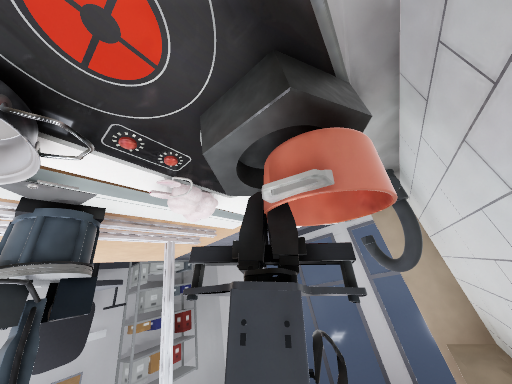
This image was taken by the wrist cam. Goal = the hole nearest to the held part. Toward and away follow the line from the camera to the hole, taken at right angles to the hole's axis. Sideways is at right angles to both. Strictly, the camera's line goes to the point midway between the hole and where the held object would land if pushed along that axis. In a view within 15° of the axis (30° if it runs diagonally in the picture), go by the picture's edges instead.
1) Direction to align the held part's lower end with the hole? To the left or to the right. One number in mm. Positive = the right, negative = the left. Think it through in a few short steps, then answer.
Leading end at (313, 160), hole at (285, 164)
Gap along the axis ≈ 6.8 mm
Pushed straight in, it lands at (310, 153)
Its miss has a component of 27.7 px to the right
Scale that way ≈ 1.26 px/mm
Offset = 27.7 / 1.26 = 22.0 mm
So: -22.0

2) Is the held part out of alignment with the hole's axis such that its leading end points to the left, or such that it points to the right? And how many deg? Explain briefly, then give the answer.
Leading end at (313, 160)
30 mm back along its center line: (320, 195)
If it were straight, that would be at (327, 193)
The difference has a component of 7.0 px to the left
At about 1.47 px/mm, that's 7.0 / 1.47 = 4.8 mm
Its tail end leans asin(4.8 / 30) = 9° that way, so its leading end points to the right
So: 9° right

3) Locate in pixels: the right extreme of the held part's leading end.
(368, 147)

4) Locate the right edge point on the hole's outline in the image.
(335, 144)

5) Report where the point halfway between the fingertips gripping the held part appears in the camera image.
(266, 197)

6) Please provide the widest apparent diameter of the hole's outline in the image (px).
104

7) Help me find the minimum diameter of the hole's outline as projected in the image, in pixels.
56

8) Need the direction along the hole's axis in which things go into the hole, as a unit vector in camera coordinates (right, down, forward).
[-0.19, -0.87, 0.45]

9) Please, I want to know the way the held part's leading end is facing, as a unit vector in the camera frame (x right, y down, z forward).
[-0.05, -0.92, 0.38]
